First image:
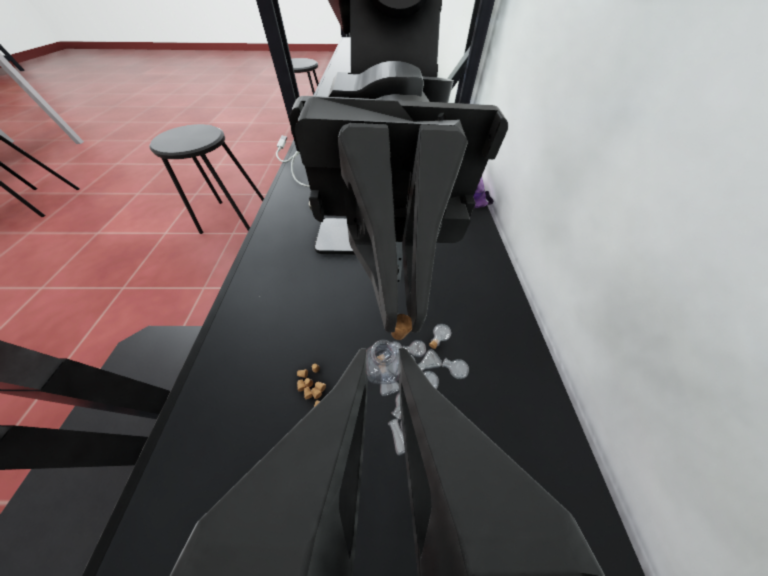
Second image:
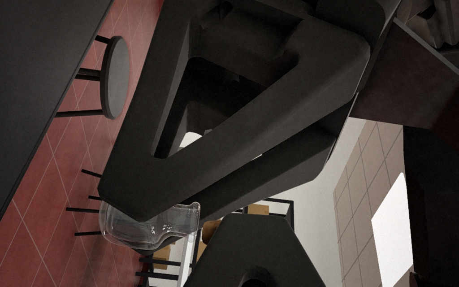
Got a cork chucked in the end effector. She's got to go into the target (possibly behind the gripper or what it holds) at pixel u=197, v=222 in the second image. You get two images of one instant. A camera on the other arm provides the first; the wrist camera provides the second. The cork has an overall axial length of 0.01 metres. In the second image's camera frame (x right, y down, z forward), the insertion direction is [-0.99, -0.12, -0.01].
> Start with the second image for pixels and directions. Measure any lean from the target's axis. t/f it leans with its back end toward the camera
true
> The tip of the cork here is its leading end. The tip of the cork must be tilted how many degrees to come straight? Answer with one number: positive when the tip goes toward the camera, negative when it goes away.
+14.0°
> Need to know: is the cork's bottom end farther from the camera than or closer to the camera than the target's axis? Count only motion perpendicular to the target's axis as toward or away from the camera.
Closer
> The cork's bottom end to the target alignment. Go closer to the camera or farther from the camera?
Farther
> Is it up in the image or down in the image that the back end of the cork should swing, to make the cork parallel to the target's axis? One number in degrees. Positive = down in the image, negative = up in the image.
0.2
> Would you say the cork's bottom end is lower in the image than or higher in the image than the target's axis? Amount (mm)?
2.1 mm lower
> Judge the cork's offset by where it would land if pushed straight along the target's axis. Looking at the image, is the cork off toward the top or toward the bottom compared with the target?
It's off toward the bottom of the image.
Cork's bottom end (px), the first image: [397, 335]
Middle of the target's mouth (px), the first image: [383, 351]
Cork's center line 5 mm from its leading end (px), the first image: [400, 328]
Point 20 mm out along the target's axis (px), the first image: [383, 328]
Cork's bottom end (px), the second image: [203, 232]
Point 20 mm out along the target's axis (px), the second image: [273, 231]
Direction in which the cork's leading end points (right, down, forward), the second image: [-0.97, -0.06, 0.22]
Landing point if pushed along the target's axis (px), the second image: [194, 231]
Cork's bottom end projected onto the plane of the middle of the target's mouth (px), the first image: [397, 337]
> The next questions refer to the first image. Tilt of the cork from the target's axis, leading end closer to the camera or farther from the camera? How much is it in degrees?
8.3° closer
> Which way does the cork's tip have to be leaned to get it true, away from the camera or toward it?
Away
